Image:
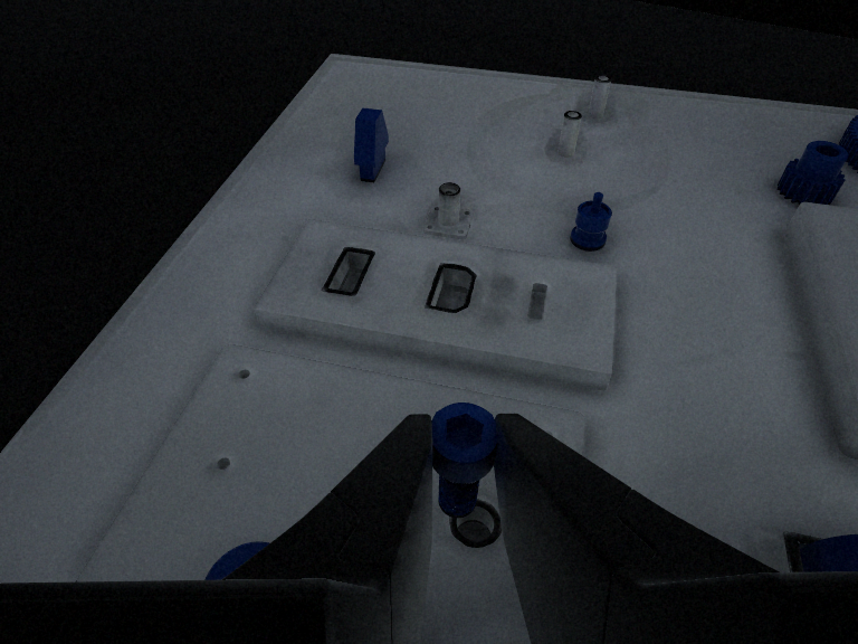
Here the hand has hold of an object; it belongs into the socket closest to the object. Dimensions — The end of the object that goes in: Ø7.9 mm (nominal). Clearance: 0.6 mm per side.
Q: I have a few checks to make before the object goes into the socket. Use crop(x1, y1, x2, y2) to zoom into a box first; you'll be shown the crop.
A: crop(370, 350, 630, 610)
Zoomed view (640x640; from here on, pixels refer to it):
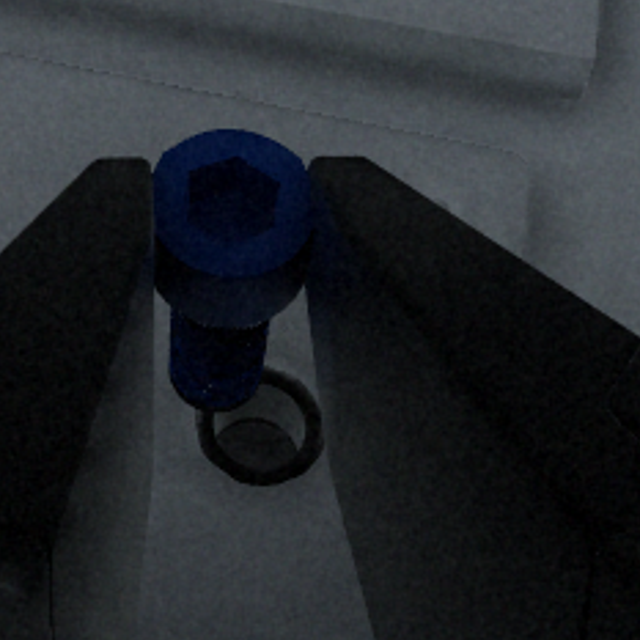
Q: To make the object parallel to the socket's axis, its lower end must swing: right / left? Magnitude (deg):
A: 1° right
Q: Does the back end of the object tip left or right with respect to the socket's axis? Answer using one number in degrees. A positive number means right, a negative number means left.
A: 1
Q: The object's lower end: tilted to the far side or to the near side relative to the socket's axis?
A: Far side
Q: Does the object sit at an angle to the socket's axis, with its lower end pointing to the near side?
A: No
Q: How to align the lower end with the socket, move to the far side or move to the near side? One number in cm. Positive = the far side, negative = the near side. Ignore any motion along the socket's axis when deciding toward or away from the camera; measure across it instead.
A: 0.69
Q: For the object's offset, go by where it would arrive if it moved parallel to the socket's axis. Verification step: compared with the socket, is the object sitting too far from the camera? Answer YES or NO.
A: NO
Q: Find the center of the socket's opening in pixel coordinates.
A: (259, 423)
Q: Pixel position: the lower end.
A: (215, 370)
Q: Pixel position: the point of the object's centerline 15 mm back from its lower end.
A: (223, 285)
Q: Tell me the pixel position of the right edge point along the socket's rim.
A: (306, 430)
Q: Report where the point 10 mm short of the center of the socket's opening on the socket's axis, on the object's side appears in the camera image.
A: (265, 377)
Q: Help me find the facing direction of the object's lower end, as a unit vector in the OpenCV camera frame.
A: [-0.01, 0.66, 0.75]
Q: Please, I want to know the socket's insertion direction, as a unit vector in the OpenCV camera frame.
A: [0.00, 0.68, 0.73]
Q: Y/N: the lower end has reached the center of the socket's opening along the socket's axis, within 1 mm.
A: No
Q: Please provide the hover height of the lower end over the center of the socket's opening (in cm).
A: 2.41
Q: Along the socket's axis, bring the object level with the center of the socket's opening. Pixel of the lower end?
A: (207, 484)
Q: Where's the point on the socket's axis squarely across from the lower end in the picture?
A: (274, 304)
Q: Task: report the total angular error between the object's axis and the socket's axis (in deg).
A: 2
